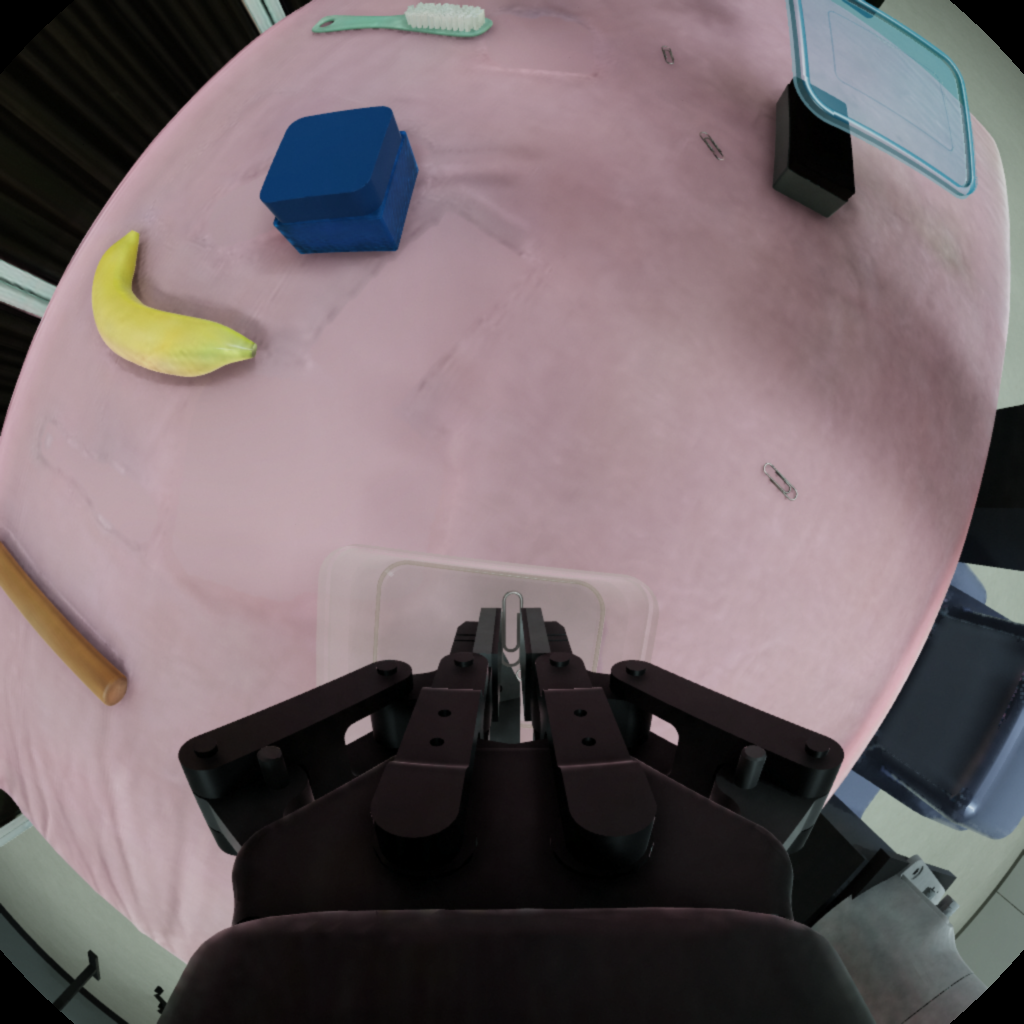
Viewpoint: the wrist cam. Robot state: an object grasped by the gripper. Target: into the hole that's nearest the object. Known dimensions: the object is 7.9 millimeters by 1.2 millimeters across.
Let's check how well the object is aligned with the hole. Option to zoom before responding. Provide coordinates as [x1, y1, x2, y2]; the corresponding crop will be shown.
[410, 530, 590, 710]
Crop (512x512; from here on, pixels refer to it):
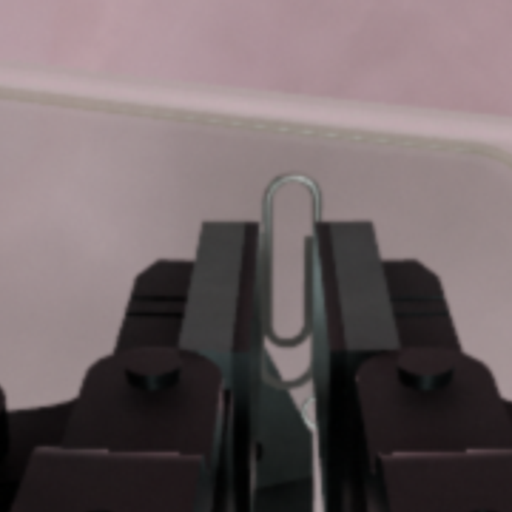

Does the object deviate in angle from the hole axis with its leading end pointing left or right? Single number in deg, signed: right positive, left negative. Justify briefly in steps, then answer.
Leading end at x=287, y=389
20 mm back along its center line: x=288, y=240
If it were straight, that would be at x=289, y=234
The difference has a component of 1.3 px left
At about 8.37 px/mm, that's 1.3 / 8.37 = 0.2 mm
Its rear end leans asin(0.2 / 20) = 1° that way, so its leading end points right
Final answer: 1

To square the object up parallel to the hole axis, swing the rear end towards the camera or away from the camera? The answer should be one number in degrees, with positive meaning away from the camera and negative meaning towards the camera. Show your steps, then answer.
If it were straight, the object would be seen about 70° from end-on
It's seen about 62° from end-on
Its rear end leans 70 - 62 = 8° towards the camera, so its leading end points away from the camera
Final answer: 8

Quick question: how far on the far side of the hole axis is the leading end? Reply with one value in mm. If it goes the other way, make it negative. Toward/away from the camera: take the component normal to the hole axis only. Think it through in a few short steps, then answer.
Leading end at x=287, y=389, hole at x=207, y=450
Gap along the axis ≈ 8.4 mm
Pushed straight in, it lands at x=287, y=450
Its miss has a component of 0.0 px away from the camera
Scale that way ≈ 3.04 px/mm
Offset = 0.0 / 3.04 = 0.0 mm
Final answer: 0.0
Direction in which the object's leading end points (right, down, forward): [0.00, 0.99, 0.15]
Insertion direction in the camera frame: [-0.01, 1.00, 0.02]
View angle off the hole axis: 67°
